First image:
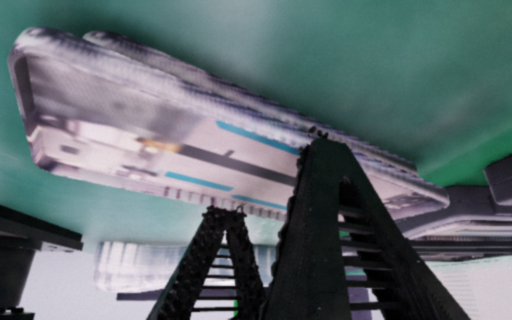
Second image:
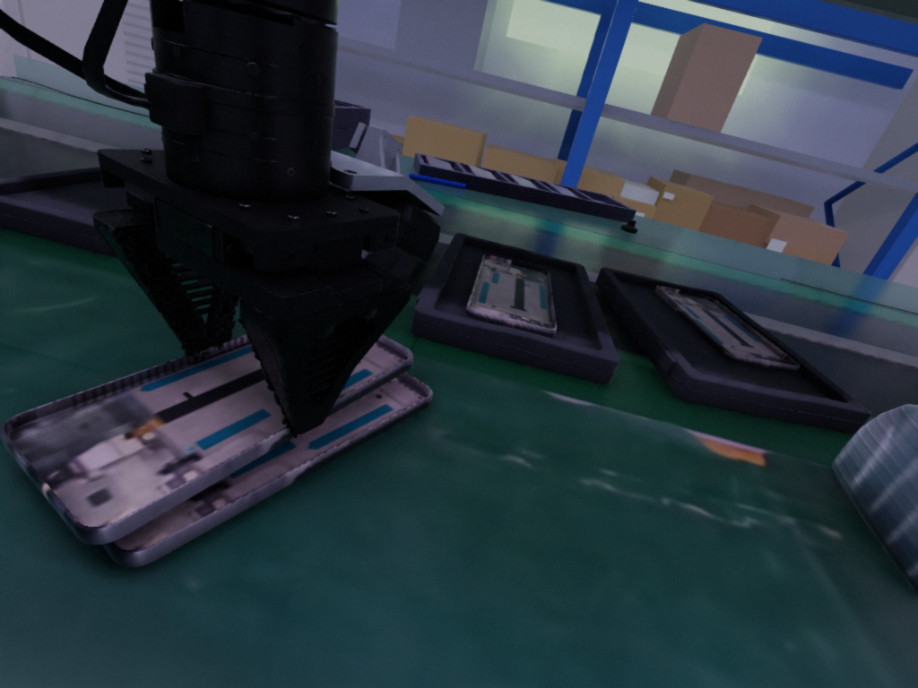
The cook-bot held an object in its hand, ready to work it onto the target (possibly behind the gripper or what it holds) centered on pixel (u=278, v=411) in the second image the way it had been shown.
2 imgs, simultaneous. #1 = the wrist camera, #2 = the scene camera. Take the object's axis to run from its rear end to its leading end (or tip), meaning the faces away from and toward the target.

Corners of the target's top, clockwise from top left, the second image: (35, 440), (353, 337), (439, 392), (121, 565)
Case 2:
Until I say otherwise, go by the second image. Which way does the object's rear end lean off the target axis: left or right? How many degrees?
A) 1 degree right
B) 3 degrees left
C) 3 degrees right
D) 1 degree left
B
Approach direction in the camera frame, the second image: [-0.22, 0.86, 0.46]
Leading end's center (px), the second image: (251, 394)
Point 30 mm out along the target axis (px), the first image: (264, 228)
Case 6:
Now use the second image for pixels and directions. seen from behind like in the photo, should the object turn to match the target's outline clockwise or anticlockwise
clockwise
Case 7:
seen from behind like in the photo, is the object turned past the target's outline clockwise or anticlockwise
anticlockwise
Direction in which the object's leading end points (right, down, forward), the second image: [-0.18, 0.85, 0.50]
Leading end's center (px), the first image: (262, 172)
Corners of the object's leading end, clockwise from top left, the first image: (15, 6), (453, 189), (333, 221), (42, 153)
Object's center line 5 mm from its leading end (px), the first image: (262, 183)
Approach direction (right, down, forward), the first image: [-0.01, -0.91, 0.42]
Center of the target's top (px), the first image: (263, 167)
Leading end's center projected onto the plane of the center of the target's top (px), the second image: (251, 407)
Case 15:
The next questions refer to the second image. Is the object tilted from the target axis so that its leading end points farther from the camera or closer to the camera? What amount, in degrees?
2 degrees farther
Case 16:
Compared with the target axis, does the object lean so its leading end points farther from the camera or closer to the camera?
Farther
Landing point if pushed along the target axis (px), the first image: (262, 156)
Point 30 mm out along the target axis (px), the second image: (281, 361)
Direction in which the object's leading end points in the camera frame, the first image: [0.04, -0.89, 0.45]
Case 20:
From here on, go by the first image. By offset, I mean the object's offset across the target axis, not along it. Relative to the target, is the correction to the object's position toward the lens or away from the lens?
Away from the lens
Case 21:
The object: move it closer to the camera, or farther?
Farther
